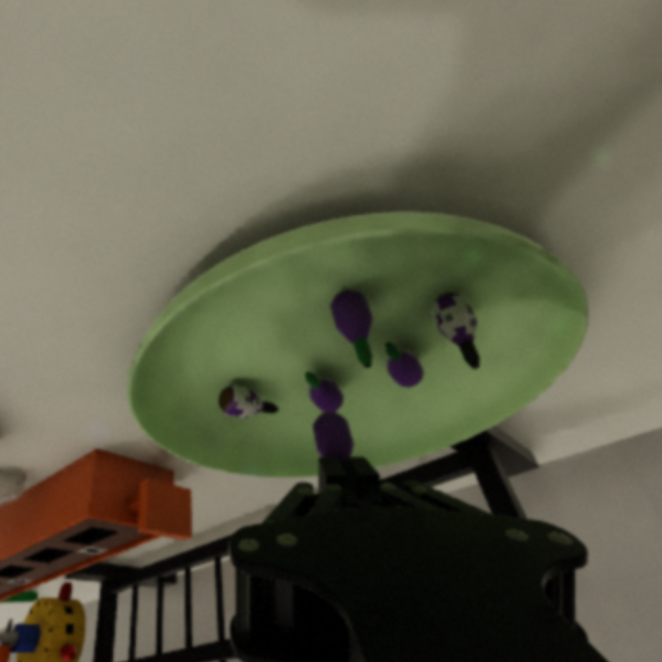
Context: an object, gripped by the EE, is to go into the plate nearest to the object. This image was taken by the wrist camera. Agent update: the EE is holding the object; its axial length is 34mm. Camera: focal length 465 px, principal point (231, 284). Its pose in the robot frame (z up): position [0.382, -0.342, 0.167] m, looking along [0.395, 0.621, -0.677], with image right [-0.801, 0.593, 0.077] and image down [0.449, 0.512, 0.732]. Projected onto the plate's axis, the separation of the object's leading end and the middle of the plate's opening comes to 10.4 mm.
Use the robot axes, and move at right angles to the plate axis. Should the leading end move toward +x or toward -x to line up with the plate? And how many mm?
-x, 9.1 mm
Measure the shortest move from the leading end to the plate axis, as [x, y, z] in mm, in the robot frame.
[-9.1, 7.0, 0.0]
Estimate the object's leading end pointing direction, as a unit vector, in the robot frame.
[0.04, 0.11, -0.99]
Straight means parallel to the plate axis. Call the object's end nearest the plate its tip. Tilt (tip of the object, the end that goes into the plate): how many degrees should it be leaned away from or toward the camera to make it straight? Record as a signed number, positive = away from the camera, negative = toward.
-7°
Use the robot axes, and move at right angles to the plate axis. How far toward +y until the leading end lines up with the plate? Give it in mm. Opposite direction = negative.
7.0
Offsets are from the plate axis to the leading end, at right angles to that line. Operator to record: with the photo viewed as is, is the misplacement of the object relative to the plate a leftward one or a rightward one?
Leftward
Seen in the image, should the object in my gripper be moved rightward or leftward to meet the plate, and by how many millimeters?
Rightward, 11.0 mm
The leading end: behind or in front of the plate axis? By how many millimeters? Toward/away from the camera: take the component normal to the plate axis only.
In front, 3.4 mm
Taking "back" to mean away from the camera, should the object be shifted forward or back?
back
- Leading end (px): (328, 418)
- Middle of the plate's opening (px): (348, 395)
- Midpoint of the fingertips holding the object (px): (339, 478)
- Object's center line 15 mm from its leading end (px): (336, 450)
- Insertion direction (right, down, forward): [-0.08, -0.73, 0.68]
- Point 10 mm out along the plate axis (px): (354, 415)
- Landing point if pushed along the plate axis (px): (323, 396)
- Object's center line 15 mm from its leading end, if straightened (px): (336, 452)
